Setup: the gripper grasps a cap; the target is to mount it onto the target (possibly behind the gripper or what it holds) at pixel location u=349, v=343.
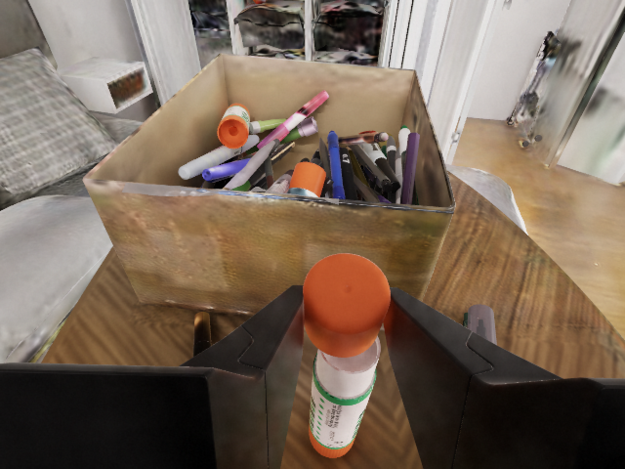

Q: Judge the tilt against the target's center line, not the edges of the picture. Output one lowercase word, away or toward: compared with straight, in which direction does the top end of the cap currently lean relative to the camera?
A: toward
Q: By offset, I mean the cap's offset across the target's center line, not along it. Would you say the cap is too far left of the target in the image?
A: Yes
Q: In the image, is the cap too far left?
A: Yes
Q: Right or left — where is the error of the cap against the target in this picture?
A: Left
